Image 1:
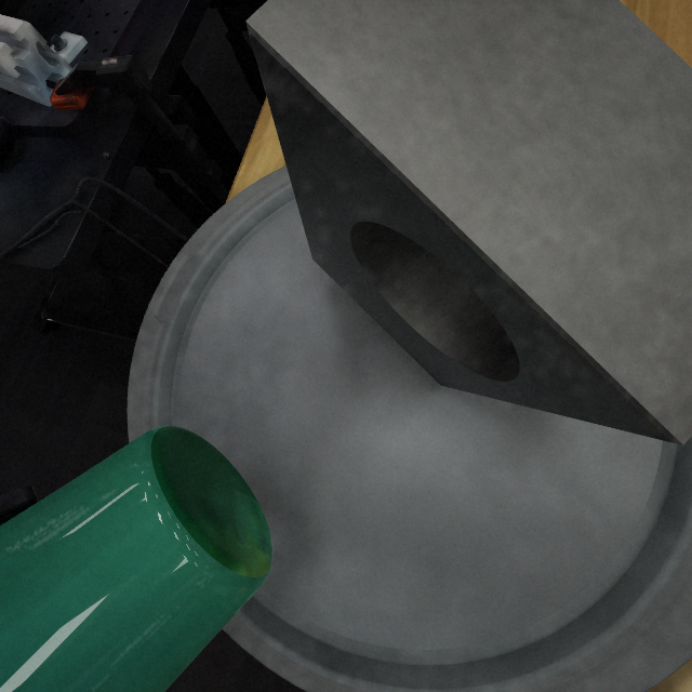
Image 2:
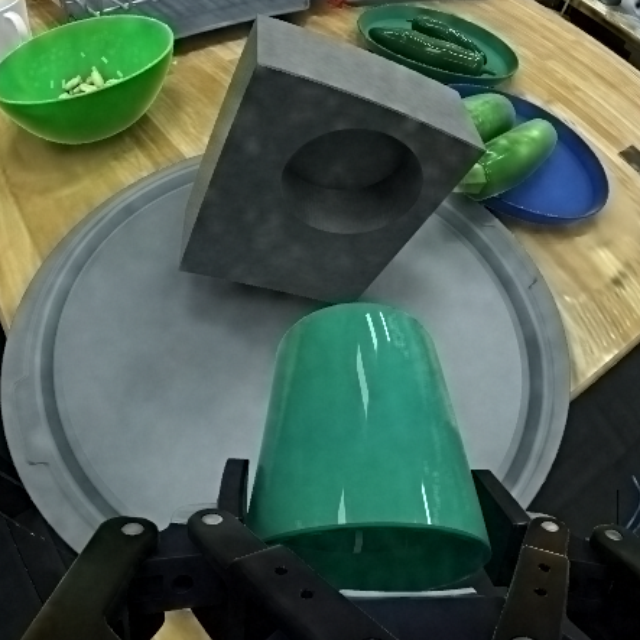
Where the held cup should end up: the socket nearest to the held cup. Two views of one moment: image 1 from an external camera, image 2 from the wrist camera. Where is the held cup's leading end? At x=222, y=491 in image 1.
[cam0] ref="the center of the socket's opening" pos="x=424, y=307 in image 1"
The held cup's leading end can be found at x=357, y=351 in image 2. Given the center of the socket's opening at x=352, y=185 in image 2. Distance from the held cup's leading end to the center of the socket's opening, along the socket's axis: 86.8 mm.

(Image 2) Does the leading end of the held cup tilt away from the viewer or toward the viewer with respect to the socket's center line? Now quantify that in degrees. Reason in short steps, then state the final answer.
Leading end at x=357, y=351
50 mm back along its center line: x=362, y=474
If it were straight, that would be at x=367, y=481
The difference has a component of 6.3 px toward the viewer
At about 0.87 px/mm, that's 6.3 / 0.87 = 7.2 mm
Its tail end leans asin(7.2 / 50) = 8° that way, so its leading end points away from the viewer
Answer: 8° away

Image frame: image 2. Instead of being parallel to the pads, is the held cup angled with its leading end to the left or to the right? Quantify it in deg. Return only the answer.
1° right

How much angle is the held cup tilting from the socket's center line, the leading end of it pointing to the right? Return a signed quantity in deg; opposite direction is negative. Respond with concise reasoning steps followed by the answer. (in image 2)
Leading end at x=357, y=351
50 mm back along its center line: x=362, y=474
If it were straight, that would be at x=367, y=481
The difference has a component of 4.8 px to the left
At about 3.05 px/mm, that's 4.8 / 3.05 = 1.6 mm
Its tail end leans asin(1.6 / 50) = 2° that way, so its leading end points to the right
Answer: 2

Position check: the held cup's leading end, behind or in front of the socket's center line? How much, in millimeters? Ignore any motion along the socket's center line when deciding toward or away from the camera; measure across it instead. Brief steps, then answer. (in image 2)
Image 2: leading end at x=357, y=351, socket at x=352, y=185
Image 1: leading end at x=222, y=491, socket at x=424, y=307
Let g be the gap along the axis, d the offset away from image 2's camera, and s the offset to the right in image 2
s ≈ -7.2 mm
In image 2 it looks 59.9 mm out along the axis: 0.67 g + 0.75 d + 0.02 s = 59.9
In image 1 it looks 84.9 mm out along the axis: 0.96 g + 0.25 d - 0.14 s = 84.9
Solving: g = 86.7 mm, d = 2.6 mm
Answer: 2.6 mm behind

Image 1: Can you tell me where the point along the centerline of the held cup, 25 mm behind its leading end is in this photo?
x=155, y=546

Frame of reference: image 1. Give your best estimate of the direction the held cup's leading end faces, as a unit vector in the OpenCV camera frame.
[0.77, -0.62, 0.14]

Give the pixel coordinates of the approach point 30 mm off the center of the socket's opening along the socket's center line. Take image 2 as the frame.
x=360, y=231

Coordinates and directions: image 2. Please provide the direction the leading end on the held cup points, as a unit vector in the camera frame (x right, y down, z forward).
[0.07, -0.87, 0.49]

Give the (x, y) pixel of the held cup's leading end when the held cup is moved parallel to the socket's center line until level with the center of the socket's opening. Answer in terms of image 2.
x=337, y=192

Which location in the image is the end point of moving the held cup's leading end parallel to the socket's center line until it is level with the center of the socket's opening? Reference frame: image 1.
x=410, y=300

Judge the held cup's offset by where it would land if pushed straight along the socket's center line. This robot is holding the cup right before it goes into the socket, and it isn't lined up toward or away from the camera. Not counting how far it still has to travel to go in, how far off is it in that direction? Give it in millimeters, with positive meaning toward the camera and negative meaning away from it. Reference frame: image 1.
-6.1 mm

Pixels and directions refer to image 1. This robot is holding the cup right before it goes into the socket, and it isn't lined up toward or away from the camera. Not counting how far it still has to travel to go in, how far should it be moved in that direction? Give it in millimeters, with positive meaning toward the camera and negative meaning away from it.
+6.1 mm

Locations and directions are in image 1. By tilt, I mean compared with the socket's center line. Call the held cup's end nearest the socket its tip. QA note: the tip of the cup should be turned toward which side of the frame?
Left

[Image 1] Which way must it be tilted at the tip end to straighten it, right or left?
left
